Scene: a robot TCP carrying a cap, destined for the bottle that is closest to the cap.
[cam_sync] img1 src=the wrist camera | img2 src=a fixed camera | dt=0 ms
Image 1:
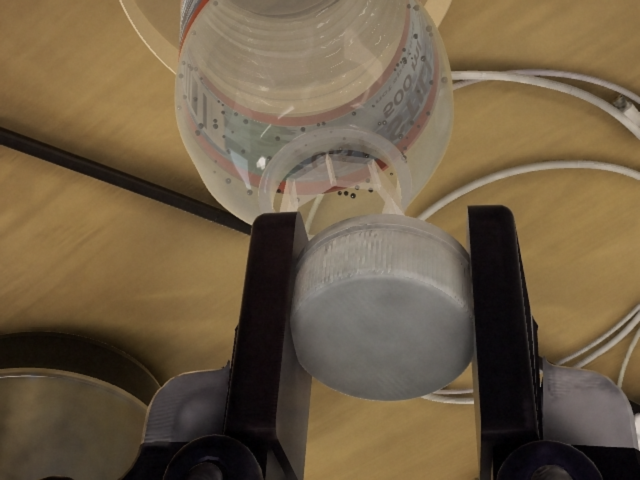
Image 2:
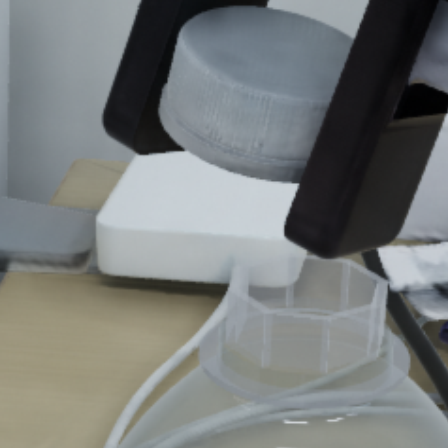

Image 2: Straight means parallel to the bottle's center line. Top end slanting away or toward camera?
toward
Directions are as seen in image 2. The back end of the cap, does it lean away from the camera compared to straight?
No
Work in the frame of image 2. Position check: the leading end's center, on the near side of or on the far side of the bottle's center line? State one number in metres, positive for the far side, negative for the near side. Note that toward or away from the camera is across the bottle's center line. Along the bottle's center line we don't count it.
-0.004
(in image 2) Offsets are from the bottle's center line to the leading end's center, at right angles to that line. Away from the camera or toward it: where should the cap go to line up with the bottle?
Away from it
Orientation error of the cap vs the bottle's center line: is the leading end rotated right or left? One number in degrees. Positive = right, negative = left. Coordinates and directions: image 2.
-9
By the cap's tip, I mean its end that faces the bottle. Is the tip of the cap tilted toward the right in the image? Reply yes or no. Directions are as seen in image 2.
no
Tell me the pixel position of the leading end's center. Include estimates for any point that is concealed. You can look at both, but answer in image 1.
(384, 286)
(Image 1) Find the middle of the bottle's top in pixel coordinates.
(343, 229)
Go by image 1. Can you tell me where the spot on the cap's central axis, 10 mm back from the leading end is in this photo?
(382, 332)
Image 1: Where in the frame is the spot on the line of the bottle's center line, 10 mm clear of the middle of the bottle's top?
(351, 264)
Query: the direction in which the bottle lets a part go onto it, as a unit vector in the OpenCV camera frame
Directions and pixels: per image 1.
[-0.12, -0.63, 0.76]
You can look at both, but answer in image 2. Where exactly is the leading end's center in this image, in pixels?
(263, 129)
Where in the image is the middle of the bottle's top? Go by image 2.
(309, 285)
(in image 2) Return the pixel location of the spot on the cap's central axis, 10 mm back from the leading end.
(278, 63)
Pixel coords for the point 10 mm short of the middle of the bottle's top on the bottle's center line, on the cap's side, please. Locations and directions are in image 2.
(313, 220)
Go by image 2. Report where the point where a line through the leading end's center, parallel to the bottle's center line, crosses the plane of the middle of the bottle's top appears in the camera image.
(255, 295)
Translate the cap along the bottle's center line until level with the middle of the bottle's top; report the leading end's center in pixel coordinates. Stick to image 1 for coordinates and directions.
(359, 192)
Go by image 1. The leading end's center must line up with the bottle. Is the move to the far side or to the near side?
far side
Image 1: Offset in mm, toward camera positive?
7 mm
